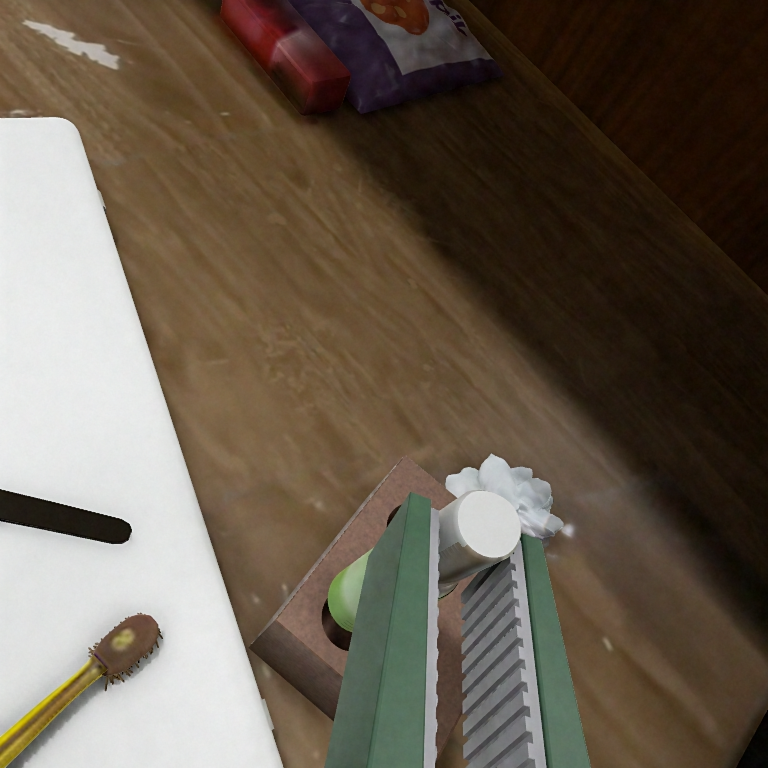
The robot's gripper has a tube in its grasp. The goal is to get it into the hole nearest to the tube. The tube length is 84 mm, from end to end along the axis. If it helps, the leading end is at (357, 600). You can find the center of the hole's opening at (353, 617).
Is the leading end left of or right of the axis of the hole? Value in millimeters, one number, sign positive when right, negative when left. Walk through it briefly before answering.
Leading end at (357, 600), hole at (353, 617)
Gap along the axis ≈ 16.9 mm
Pushed straight in, it lands at (341, 612)
Its miss has a component of 12.7 px left
Scale that way ≈ 2.99 px/mm
Offset = 12.7 / 2.99 = 4.2 mm
Answer: -4.2

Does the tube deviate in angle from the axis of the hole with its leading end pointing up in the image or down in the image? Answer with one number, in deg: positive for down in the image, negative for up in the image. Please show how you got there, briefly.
Leading end at (357, 600)
50 mm back along its center line: (418, 563)
If it were straight, that would be at (421, 550)
The difference has a component of 13.3 px down in the image
At about 4.1 px/mm, that's 13.3 / 4.1 = 3.2 mm
Its tail end leans asin(3.2 / 50) = 4° that way, so its leading end points up in the image
Answer: -4

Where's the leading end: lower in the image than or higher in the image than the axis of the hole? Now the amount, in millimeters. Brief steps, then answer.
Leading end at (357, 600), hole at (353, 617)
Gap along the axis ≈ 16.9 mm
Pushed straight in, it lands at (341, 612)
Its miss has a component of 3.6 px up in the image
Scale that way ≈ 3.21 px/mm
Offset = 3.6 / 3.21 = 1.1 mm
Answer: higher, 1.1 mm

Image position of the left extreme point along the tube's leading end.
(326, 597)

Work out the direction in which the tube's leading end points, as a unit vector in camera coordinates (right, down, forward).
[-0.33, 0.44, 0.83]

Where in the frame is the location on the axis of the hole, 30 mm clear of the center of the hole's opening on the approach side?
(385, 594)

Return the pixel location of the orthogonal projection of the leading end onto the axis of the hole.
(370, 605)
